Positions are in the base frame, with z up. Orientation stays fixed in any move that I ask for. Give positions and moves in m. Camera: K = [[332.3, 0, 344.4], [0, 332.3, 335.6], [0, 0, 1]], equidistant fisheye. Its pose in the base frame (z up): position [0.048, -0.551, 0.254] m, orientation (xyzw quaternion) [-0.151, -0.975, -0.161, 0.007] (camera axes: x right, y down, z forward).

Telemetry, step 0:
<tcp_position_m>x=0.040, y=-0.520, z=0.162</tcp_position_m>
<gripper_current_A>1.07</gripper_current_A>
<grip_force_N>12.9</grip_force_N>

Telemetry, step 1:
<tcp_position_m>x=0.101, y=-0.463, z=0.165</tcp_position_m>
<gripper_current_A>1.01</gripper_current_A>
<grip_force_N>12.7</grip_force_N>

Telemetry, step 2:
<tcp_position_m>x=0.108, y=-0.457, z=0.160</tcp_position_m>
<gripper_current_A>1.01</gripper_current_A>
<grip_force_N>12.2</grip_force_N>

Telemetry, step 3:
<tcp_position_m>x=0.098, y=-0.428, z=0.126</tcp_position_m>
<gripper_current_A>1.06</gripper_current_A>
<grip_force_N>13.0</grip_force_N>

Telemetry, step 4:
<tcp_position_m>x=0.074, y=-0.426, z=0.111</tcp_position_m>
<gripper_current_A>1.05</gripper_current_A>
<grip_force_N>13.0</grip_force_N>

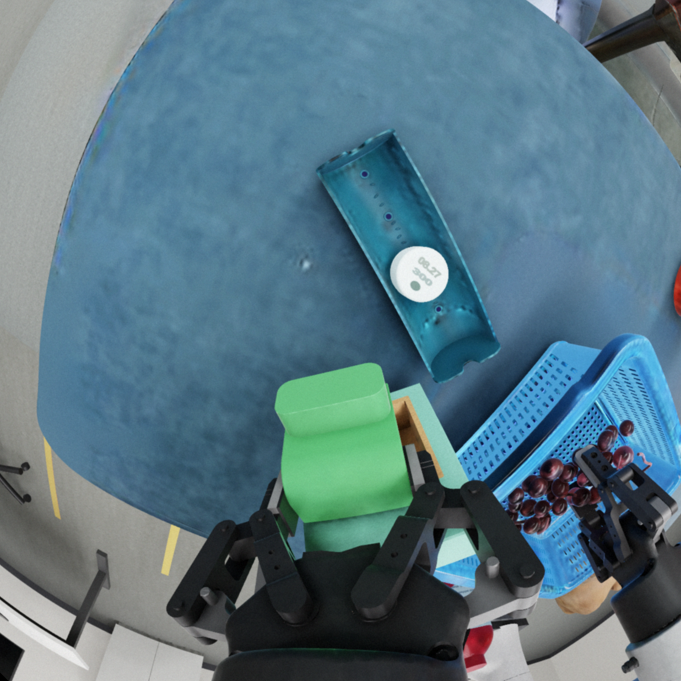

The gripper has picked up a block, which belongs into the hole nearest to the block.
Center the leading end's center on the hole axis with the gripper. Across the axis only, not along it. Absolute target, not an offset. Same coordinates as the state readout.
x=0.062, y=-0.430, z=0.094
